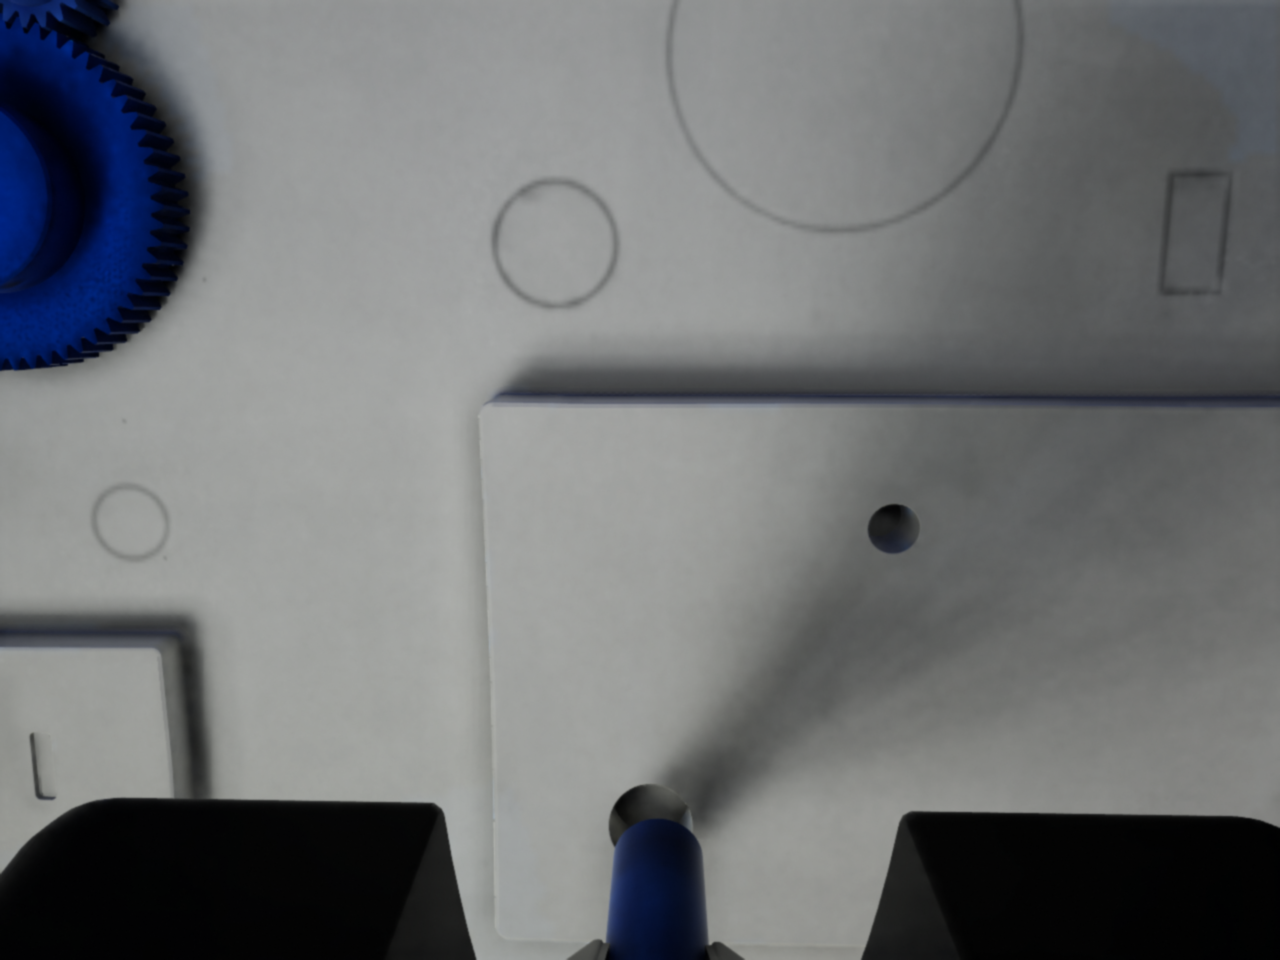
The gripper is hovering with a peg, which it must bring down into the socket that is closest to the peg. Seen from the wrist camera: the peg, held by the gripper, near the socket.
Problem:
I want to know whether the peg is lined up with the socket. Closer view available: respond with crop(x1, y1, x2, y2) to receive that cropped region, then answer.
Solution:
crop(520, 710, 770, 960)
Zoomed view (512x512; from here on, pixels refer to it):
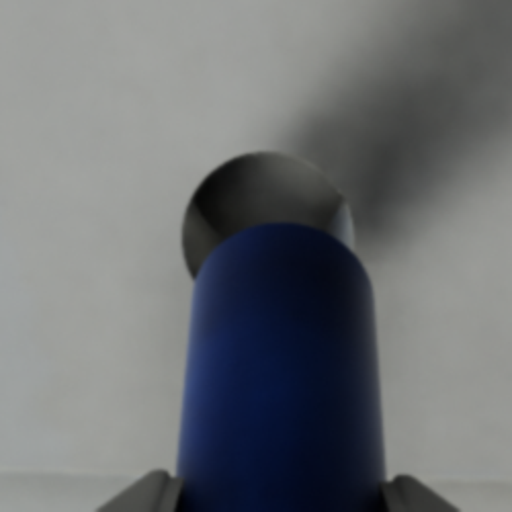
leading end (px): [283, 301]
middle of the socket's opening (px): [264, 238]
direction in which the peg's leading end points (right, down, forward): [0.02, -0.16, 0.99]
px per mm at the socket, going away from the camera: 10.0
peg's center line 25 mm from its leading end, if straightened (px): [279, 482]
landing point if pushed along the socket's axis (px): [284, 241]
